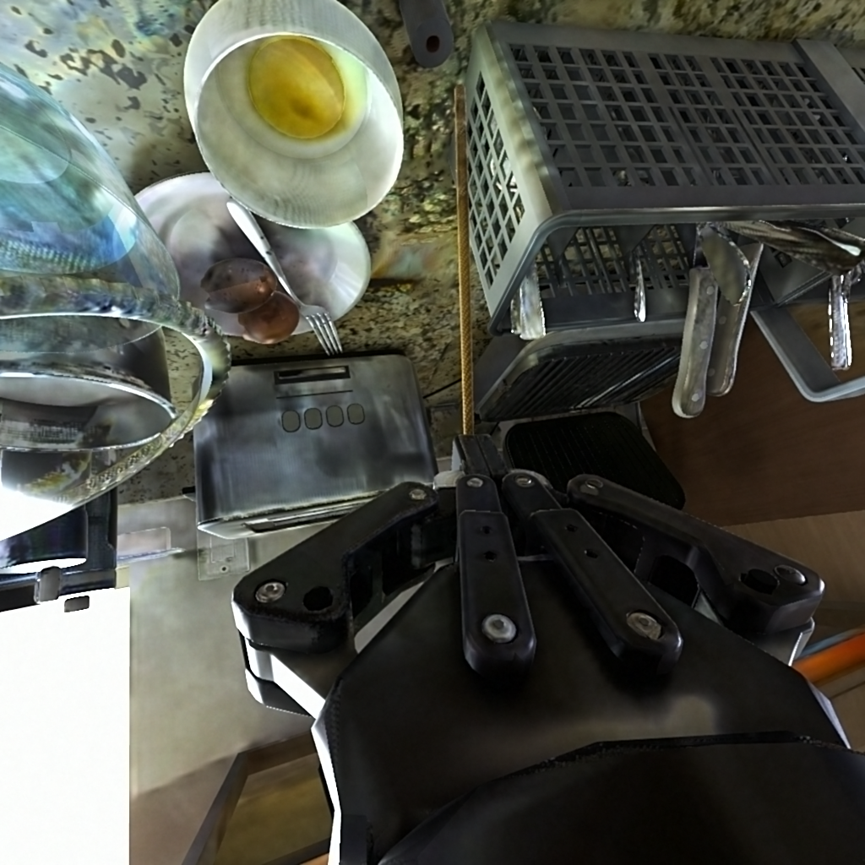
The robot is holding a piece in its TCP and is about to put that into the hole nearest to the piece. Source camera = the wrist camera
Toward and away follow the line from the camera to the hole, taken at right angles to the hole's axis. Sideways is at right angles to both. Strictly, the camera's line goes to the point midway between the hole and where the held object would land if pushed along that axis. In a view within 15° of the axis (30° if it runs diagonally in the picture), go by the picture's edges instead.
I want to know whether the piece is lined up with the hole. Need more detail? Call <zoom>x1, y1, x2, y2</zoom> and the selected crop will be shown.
<zoom>360, 10, 500, 150</zoom>
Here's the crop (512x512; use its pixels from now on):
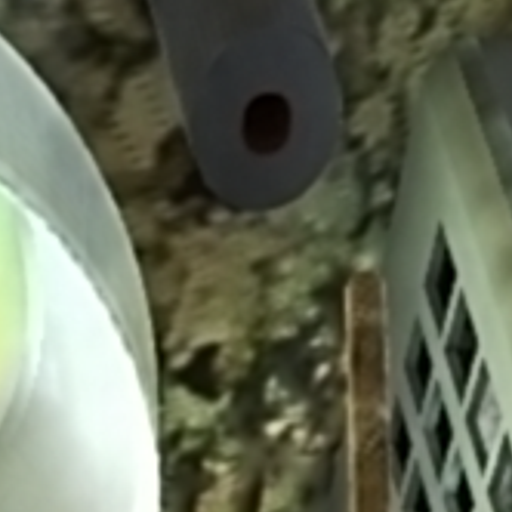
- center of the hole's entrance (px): (266, 123)
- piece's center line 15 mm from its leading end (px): (368, 380)
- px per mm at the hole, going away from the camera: 8.4
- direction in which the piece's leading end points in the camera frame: [-0.01, -0.99, 0.16]
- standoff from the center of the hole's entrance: 20.7 mm
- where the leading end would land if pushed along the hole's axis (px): (332, 181)
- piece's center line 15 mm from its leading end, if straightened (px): (390, 364)
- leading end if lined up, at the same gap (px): (299, 229)
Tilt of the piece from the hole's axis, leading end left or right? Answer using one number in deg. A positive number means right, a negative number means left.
13.2
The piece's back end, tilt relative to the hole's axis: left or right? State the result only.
left
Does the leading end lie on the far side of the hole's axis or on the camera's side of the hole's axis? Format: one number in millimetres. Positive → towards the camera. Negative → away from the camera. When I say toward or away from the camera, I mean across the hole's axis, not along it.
-10.7
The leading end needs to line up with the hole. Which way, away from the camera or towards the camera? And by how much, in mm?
10.7 mm towards
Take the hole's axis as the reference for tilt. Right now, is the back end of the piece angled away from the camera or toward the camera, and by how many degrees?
Away from the camera, 3.2 degrees
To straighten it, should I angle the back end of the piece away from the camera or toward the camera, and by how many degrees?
Toward the camera, 3.2 degrees
